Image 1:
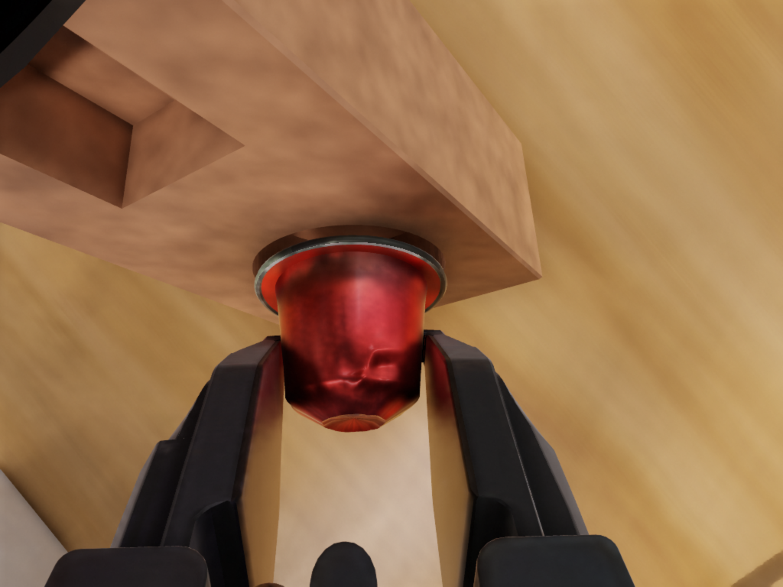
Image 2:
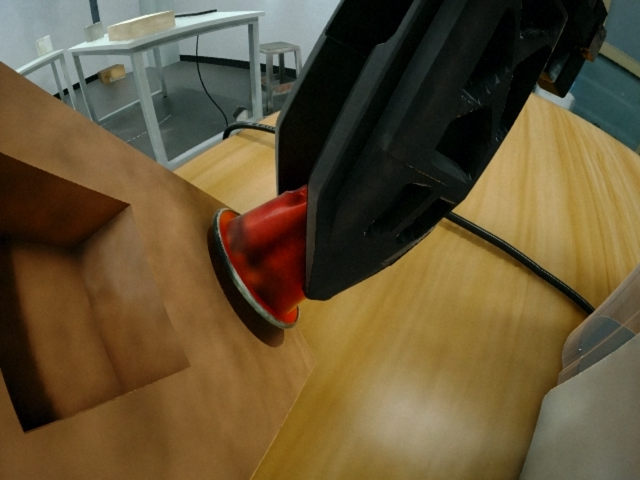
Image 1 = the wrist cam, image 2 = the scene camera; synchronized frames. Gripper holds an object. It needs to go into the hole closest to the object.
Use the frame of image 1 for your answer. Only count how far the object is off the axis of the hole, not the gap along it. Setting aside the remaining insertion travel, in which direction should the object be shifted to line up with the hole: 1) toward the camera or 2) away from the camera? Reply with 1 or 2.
2
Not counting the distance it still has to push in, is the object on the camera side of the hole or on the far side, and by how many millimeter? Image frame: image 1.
On the camera side, 3.3 mm.
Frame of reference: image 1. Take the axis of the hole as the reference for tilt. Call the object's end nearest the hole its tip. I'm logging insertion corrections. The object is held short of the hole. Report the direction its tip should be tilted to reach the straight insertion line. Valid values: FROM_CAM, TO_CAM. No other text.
TO_CAM
